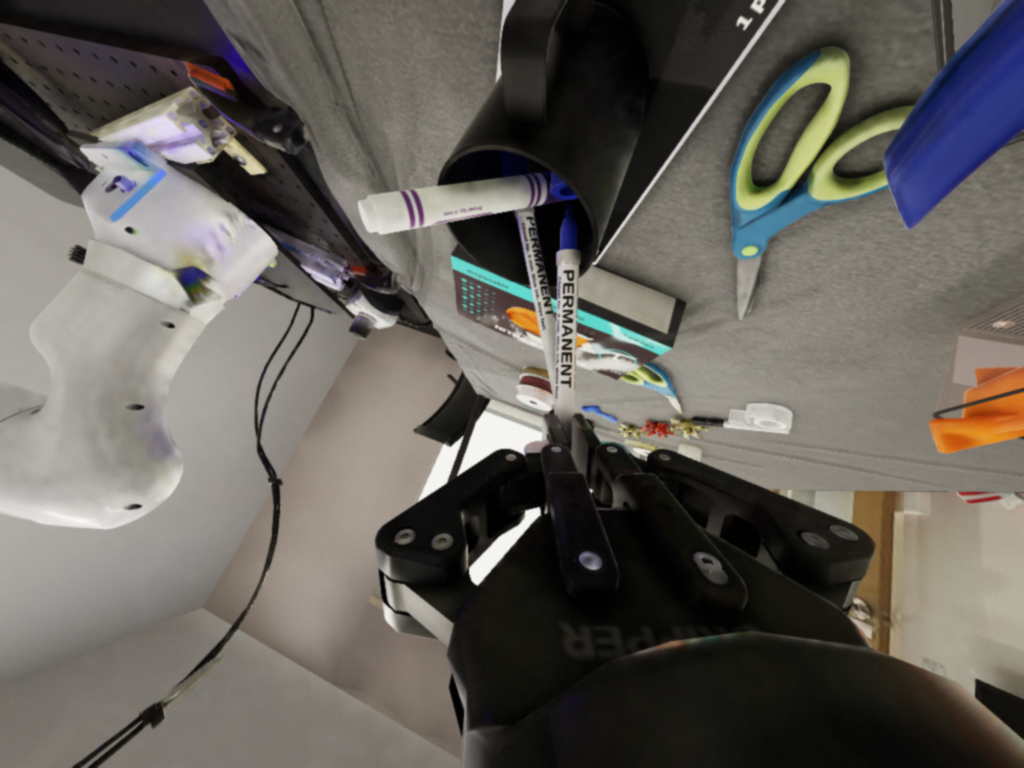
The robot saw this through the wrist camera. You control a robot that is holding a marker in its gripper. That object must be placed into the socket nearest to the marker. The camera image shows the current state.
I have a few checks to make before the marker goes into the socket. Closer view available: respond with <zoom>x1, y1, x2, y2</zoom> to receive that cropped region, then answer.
<zoom>510, 160, 620, 270</zoom>
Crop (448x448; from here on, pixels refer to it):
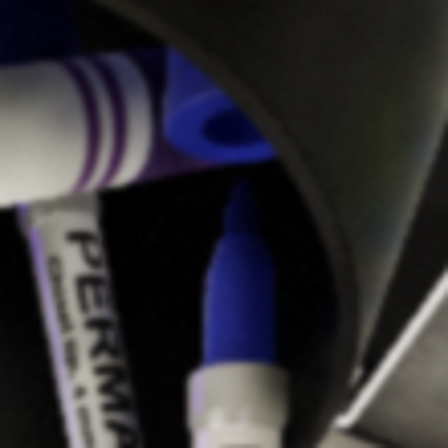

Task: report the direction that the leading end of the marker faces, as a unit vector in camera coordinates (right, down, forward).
[0.01, -1.00, -0.10]

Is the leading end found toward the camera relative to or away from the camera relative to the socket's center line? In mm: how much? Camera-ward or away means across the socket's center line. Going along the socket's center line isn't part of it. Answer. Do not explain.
3.2 mm toward

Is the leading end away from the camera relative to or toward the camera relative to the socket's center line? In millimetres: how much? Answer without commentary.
3.2 mm toward

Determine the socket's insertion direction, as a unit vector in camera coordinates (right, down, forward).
[0.01, -0.99, -0.12]

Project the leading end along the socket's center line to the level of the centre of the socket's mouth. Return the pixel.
[244, 114]

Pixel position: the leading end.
[242, 182]

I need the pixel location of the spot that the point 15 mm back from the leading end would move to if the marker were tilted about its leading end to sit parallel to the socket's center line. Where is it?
[238, 312]

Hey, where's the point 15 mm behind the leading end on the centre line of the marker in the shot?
[239, 311]

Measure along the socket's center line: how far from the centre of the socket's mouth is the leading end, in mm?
7.8 mm

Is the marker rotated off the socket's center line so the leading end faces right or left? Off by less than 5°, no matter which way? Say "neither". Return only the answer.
neither

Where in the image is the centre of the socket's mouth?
[242, 127]
